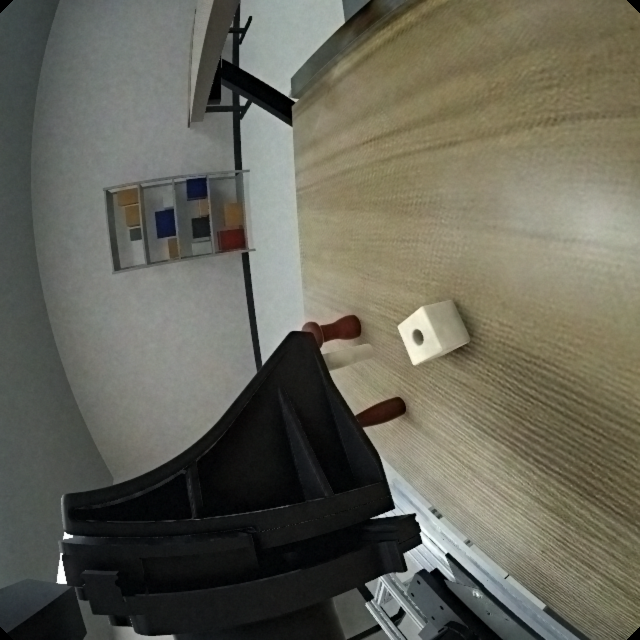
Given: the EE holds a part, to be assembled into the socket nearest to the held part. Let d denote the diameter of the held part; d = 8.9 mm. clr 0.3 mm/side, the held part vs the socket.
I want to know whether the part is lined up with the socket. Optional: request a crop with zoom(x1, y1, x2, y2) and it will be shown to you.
zoom(280, 240, 440, 400)
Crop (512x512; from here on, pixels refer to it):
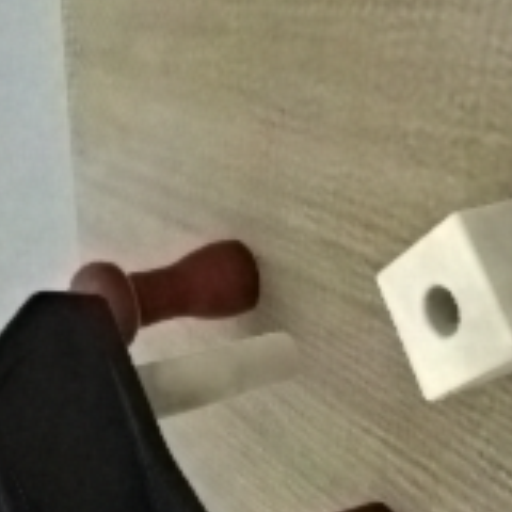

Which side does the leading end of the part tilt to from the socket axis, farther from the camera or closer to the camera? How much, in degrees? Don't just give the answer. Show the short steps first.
If it were straight, the part would be seen about 60° from end-on
It's seen about 45° from end-on
Its back end leans 60 - 45 = 15° closer to the camera, so its leading end points farther from the camera
=> 15° farther

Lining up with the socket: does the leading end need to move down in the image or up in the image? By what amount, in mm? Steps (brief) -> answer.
Leading end at [282, 356], socket at [439, 312]
Gap along the axis ≈ 36.1 mm
Pushed straight in, it lands at [438, 311]
Its miss has a component of 0.7 px up in the image
Scale that way ≈ 5.26 px/mm
Offset = 0.7 / 5.26 = 0.1 mm
=> 0.1 mm down

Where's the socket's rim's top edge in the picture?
[432, 286]

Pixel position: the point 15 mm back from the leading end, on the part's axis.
[218, 374]

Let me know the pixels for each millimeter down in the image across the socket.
5.3

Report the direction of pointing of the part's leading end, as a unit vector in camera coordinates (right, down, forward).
[0.79, -0.12, 0.60]

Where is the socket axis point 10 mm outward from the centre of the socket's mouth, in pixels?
[399, 324]

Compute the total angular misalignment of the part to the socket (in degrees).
14
